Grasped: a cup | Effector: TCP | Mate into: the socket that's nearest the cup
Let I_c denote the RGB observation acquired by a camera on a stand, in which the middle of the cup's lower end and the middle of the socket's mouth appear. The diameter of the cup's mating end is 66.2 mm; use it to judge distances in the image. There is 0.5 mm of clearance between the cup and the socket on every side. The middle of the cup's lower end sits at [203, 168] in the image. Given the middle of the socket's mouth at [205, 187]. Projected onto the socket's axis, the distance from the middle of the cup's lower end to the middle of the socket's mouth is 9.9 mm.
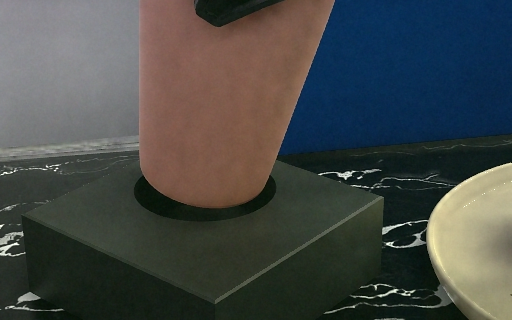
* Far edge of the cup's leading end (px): [204, 132]
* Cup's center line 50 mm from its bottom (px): [220, 79]
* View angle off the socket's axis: 63 degrees
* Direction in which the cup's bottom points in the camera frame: [-0.18, 0.80, 0.58]
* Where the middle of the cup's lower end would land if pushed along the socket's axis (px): [204, 187]
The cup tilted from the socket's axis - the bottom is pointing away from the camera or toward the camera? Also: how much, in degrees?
Away, 11 degrees
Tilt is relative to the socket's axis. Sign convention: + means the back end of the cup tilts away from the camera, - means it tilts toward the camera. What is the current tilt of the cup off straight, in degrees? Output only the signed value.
-11
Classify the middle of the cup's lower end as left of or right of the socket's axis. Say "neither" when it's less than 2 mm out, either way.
neither
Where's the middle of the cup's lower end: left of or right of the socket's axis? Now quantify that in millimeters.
Left, 0.5 mm
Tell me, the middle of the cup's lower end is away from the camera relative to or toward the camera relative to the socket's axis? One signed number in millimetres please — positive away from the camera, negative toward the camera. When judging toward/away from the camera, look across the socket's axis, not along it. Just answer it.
-0.1
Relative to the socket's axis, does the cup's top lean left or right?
Right
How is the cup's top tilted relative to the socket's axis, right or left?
Right
